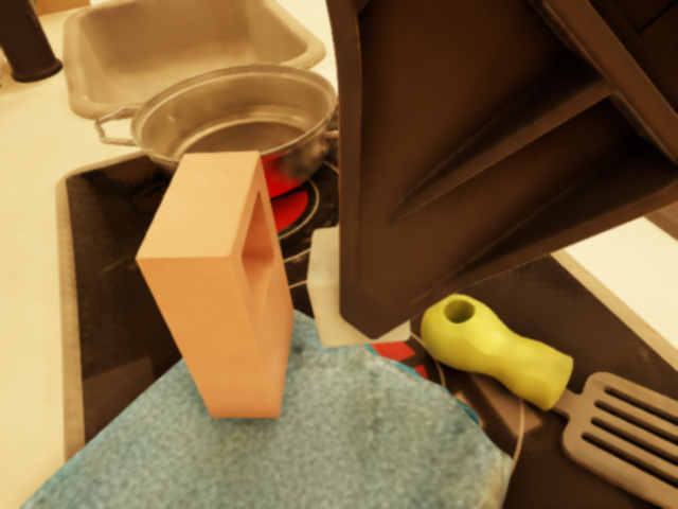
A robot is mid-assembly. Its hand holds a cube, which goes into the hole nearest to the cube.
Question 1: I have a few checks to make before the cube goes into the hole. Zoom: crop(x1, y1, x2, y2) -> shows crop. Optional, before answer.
crop(100, 160, 430, 490)
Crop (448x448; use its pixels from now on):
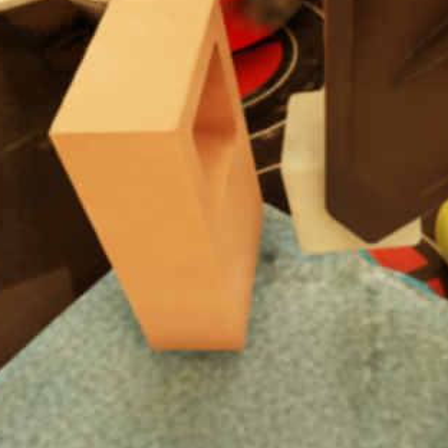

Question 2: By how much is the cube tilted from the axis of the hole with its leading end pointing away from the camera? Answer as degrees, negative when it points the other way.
1

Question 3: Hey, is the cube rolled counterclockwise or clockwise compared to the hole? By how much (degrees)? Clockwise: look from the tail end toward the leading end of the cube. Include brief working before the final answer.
Across its leading end, its midline runs from (283, 127) to (304, 213)
Matched to the hole, that would run from (282, 131) to (304, 209)
So it's rolled about 6° clockwise
So: Clockwise, 6°

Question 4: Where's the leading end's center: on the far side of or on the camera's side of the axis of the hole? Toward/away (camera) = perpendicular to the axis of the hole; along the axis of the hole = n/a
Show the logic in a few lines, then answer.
Leading end at (294, 172), hole at (217, 130)
Gap along the axis ≈ 14.3 mm
Pushed straight in, it lands at (224, 173)
Its miss has a component of 6.8 px away from the camera
Scale that way ≈ 1.2 px/mm
Offset = 6.8 / 1.2 = 5.7 mm
So: Far side

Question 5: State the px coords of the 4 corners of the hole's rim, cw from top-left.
(216, 37), (237, 129), (217, 225), (190, 132)

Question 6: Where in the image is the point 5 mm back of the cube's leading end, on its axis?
(318, 170)

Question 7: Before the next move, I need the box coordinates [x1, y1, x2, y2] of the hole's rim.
[190, 37, 237, 225]

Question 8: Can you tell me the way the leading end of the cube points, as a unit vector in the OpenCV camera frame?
[-0.99, 0.10, 0.12]

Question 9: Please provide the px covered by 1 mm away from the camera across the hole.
1.3

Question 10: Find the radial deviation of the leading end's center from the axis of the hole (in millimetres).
10.2 mm
